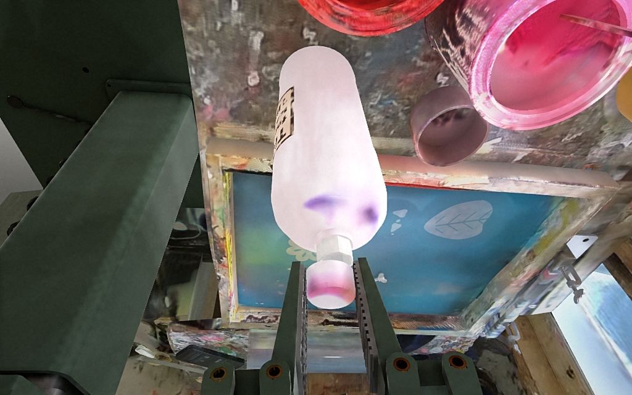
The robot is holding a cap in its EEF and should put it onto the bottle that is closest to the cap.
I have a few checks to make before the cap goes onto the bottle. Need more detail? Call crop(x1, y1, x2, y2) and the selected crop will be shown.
crop(260, 230, 360, 330)
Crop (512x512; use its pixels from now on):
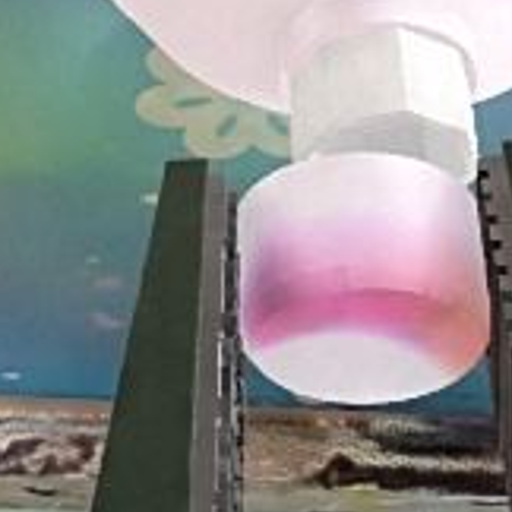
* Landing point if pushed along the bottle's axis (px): (352, 145)
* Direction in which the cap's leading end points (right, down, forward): [-0.03, -0.69, 0.72]
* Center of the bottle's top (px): (386, 167)
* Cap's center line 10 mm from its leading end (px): (363, 300)
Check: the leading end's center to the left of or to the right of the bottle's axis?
Left
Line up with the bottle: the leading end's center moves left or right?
Right
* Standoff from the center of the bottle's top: 11 mm
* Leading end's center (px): (357, 222)
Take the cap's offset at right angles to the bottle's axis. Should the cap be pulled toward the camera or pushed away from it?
pushed
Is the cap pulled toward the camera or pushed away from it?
pulled
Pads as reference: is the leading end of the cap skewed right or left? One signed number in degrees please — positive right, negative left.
-0.2
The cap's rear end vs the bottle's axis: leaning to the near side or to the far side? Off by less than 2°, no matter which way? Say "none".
none
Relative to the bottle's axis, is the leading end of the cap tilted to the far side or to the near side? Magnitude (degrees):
0.2° to the far side
